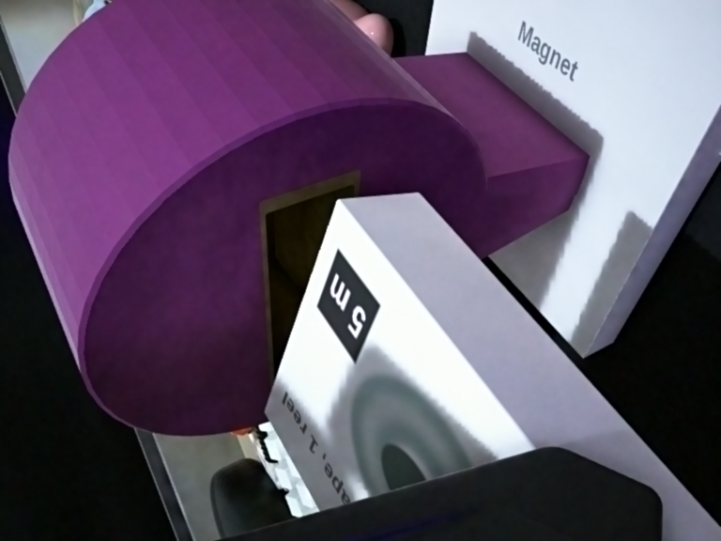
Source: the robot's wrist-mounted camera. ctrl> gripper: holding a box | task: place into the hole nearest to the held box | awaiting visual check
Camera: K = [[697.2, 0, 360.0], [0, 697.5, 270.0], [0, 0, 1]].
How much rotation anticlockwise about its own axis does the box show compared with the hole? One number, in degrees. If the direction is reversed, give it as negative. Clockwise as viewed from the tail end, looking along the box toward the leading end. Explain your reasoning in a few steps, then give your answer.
Across its leading end, its midline runs from [293, 317] to [370, 302]
Matched to the hole, that would run from [291, 326] to [372, 293]
So it's rolled about 17° clockwise
Final answer: -17
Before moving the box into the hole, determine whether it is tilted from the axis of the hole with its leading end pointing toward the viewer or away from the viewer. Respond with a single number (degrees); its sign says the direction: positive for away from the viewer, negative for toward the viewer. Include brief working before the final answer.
If it were straight, the box would be seen about 58° from end-on
It's seen about 58° from end-on
Its tail end leans 58 - 58 = 0°
Final answer: 0
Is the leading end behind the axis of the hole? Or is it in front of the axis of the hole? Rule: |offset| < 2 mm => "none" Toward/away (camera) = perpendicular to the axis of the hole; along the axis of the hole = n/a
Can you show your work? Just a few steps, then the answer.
Leading end at [333, 309], hole at [309, 294]
Gap along the axis ≈ 11.6 mm
Pushed straight in, it lands at [301, 264]
Its miss has a component of 29.3 px toward the viewer
Scale that way ≈ 3.13 px/mm
Offset = 29.3 / 3.13 = 9.4 mm
Final answer: in front
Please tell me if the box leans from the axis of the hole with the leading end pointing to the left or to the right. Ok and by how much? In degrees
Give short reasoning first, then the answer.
Leading end at [333, 309]
30 mm back along its center line: [432, 454]
If it were straight, that would be at [433, 454]
The difference has a component of 0.6 px to the left
At about 6.91 px/mm, that's 0.6 / 6.91 = 0.1 mm
Its tail end leans asin(0.1 / 30) = 0° that way
Final answer: 0 deg
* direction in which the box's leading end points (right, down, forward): [-0.50, -0.66, 0.55]
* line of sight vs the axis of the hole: 56 deg
